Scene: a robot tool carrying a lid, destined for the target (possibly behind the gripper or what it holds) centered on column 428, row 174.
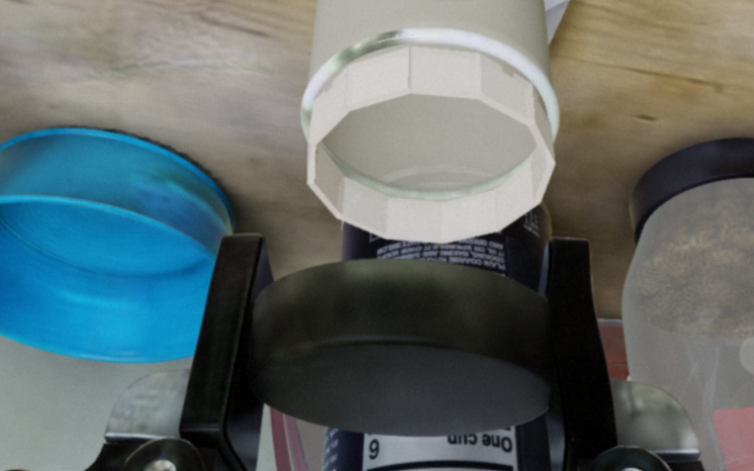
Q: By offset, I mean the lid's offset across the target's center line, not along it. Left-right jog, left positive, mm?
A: -4.0 mm

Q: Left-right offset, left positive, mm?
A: 4.0 mm

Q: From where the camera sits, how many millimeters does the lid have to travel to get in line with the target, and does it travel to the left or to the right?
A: 4.0 mm, to the right

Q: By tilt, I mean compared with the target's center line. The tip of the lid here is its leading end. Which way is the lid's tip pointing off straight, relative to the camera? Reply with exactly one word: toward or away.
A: toward

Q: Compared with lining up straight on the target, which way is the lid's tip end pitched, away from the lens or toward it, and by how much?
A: Toward the lens, 7°

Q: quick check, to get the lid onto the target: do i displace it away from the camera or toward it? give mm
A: toward the camera, 8.4 mm

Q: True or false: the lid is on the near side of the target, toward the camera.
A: False

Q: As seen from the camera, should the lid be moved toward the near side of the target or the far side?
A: near
